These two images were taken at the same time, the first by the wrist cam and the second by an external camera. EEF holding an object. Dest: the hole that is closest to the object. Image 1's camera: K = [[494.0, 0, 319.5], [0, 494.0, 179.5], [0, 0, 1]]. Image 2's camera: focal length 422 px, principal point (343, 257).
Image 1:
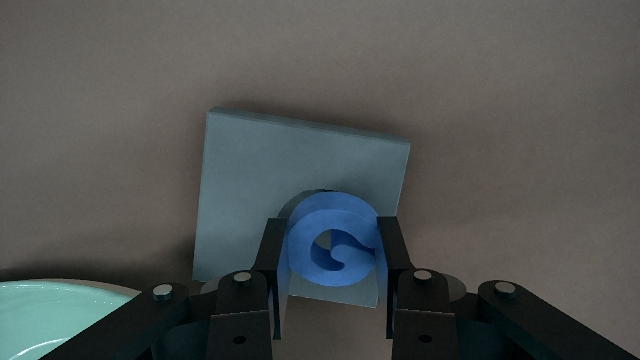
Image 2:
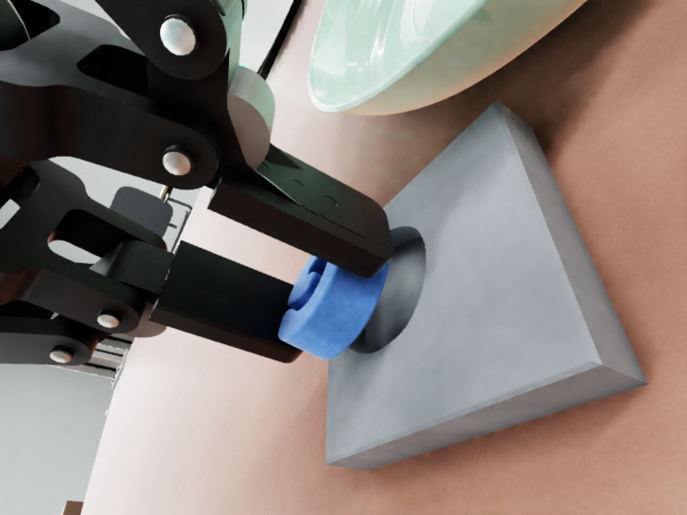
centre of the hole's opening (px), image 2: (380, 289)
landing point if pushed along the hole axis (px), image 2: (373, 311)
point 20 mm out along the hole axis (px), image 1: (320, 256)
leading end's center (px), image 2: (351, 303)
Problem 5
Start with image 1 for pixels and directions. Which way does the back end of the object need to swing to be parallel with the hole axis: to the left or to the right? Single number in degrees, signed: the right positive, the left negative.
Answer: -1
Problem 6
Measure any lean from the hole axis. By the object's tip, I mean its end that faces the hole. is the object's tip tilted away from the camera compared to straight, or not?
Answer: no
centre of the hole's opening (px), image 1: (321, 232)
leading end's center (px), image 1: (332, 228)
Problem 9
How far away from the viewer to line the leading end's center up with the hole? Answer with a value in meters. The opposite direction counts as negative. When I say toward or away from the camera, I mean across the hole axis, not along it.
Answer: 0.005
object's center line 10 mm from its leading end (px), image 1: (332, 245)
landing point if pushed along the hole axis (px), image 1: (332, 221)
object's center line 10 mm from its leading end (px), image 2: (317, 285)
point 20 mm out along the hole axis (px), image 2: (314, 263)
